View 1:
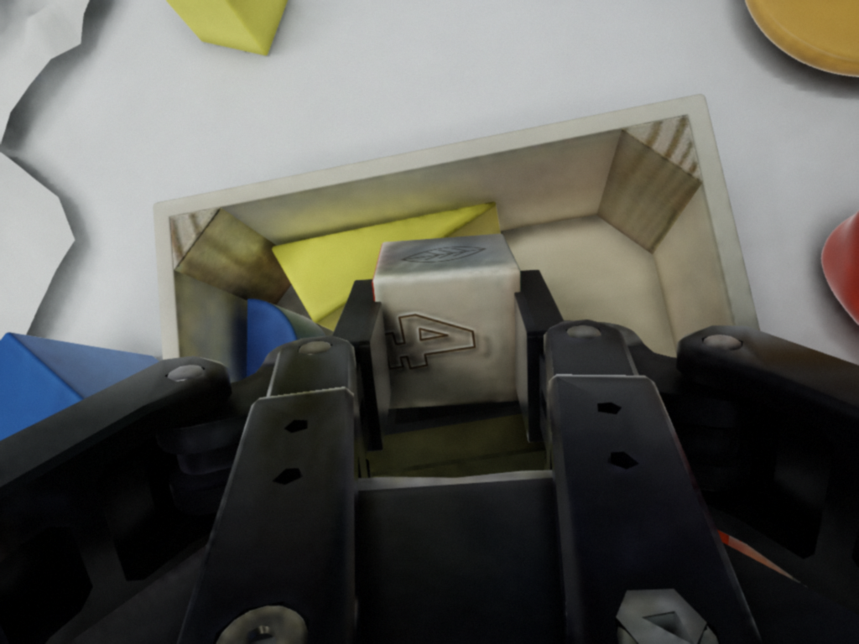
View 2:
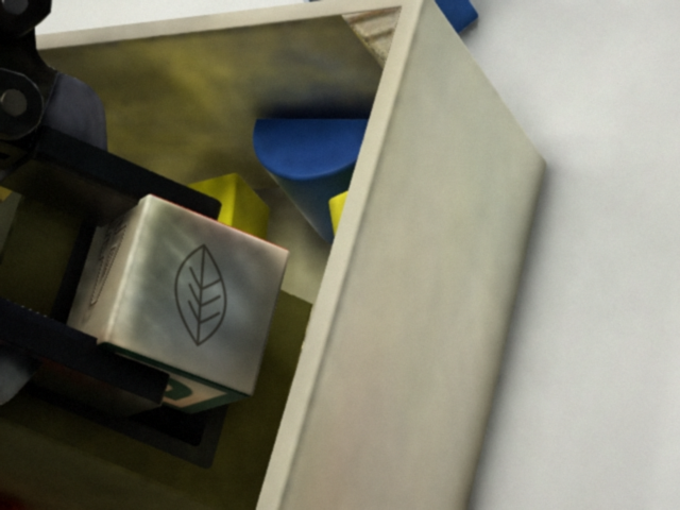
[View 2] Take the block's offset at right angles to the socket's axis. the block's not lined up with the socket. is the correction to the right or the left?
to the right
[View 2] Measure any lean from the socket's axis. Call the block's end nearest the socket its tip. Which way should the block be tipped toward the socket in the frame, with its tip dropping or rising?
dropping
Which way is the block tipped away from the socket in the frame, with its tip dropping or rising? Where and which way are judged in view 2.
rising
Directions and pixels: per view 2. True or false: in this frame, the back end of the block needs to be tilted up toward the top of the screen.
True
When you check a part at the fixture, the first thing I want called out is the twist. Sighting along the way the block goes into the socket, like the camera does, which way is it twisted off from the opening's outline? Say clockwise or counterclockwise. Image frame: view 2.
counterclockwise
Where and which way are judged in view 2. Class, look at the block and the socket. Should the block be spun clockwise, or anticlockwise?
clockwise
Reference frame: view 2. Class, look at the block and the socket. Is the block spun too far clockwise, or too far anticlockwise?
anticlockwise
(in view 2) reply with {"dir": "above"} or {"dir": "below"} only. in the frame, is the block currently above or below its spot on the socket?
{"dir": "above"}
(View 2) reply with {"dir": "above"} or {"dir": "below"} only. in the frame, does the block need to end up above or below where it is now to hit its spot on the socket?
{"dir": "below"}
